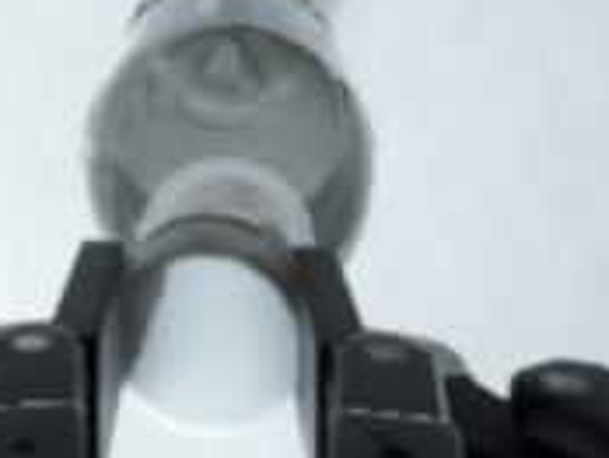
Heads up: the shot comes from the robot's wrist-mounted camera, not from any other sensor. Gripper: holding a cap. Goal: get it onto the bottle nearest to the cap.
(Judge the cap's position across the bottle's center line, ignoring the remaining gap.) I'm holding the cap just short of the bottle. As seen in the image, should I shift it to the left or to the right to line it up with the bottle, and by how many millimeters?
To the right, 2.5 mm
